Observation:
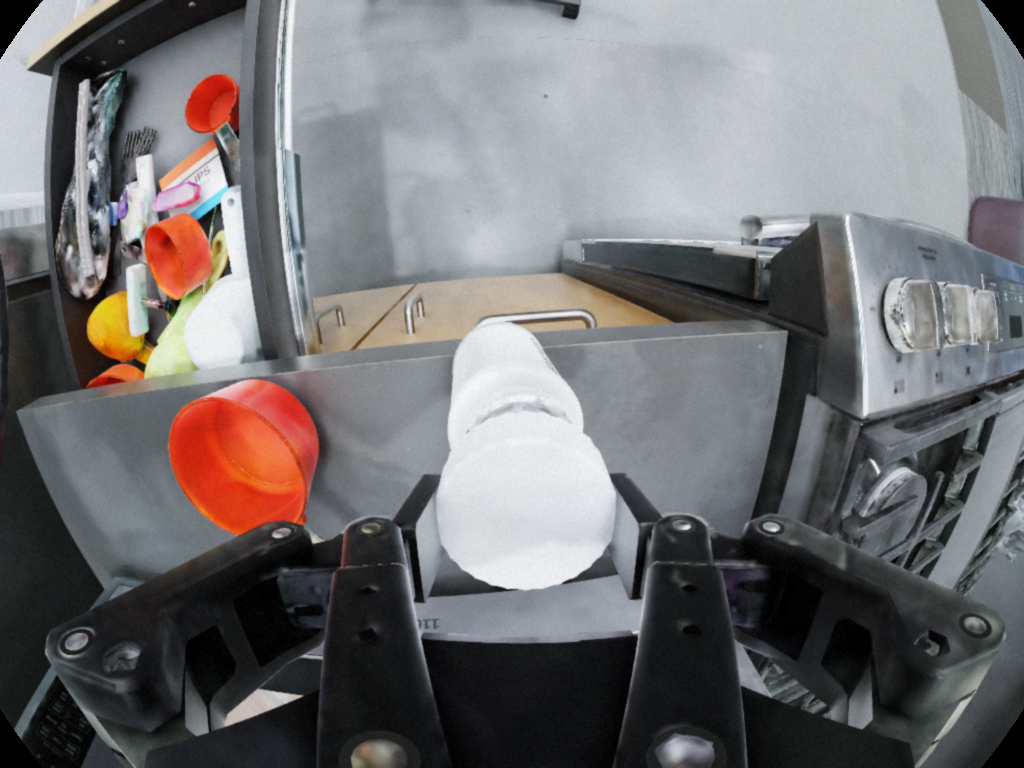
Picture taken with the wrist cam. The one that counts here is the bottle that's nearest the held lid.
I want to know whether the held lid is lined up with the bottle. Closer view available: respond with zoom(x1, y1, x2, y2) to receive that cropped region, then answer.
zoom(380, 350, 620, 590)
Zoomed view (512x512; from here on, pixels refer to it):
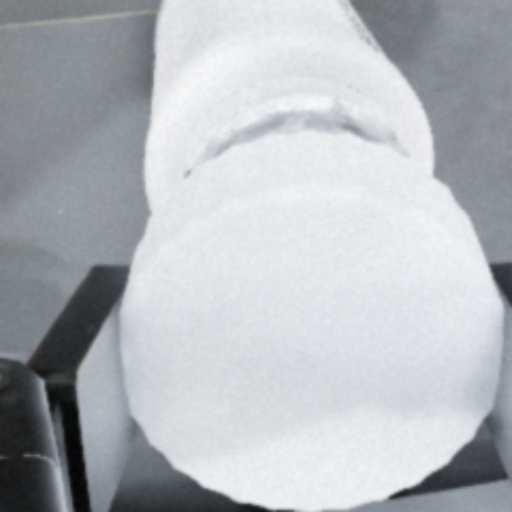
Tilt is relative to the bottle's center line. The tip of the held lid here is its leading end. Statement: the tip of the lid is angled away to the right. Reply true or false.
true
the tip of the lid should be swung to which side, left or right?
left
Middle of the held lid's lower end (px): [308, 298]
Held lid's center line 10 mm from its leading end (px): [310, 333]
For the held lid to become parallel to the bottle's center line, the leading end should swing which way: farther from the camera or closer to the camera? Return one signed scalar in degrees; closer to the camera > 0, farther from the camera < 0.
7
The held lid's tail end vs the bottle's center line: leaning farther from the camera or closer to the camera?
Closer
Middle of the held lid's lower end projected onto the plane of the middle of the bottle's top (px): [290, 223]
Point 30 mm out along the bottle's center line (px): [330, 319]
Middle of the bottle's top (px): [302, 213]
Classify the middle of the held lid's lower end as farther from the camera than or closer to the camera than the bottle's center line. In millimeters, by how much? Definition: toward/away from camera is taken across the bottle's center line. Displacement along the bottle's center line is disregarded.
1.4 mm farther
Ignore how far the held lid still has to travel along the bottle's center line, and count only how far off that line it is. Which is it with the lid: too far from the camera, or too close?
Too far from the camera, 1.4 mm.
